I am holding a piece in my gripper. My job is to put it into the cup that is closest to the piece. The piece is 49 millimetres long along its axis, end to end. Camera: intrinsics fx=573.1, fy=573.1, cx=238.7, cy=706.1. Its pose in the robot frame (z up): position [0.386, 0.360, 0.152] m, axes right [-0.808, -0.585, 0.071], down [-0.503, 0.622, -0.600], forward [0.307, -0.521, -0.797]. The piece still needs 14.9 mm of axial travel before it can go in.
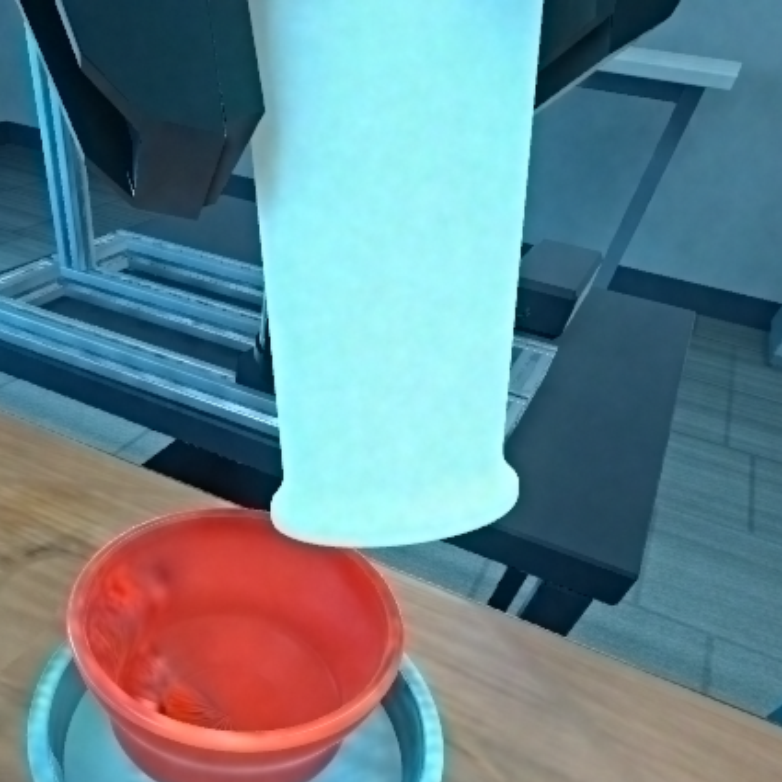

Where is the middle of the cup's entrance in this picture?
(238, 604)
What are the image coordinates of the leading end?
(388, 506)
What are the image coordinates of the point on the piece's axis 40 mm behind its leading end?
(384, 38)
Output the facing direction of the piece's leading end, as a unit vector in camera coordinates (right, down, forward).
[0.15, 0.82, 0.56]
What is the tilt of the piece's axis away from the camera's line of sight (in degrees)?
73°
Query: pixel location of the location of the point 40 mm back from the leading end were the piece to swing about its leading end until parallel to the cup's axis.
(548, 2)
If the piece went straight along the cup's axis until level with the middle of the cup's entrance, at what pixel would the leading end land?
(359, 596)
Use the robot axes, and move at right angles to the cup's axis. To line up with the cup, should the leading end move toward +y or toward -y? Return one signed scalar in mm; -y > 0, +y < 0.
-12.8
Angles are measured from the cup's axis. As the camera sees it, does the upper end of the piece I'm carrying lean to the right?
No
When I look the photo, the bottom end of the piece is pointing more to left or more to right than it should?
right
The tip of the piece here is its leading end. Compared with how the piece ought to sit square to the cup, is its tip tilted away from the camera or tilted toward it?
Toward it
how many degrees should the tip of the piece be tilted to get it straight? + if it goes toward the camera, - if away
-16°
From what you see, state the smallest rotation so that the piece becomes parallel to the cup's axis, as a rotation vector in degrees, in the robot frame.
[-8, -21, 0]
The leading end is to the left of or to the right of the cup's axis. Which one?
right
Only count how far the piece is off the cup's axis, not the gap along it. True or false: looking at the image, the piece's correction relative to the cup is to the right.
False
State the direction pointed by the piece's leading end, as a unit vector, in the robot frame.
[-0.36, 0.13, -0.92]
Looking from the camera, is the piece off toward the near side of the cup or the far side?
Far side
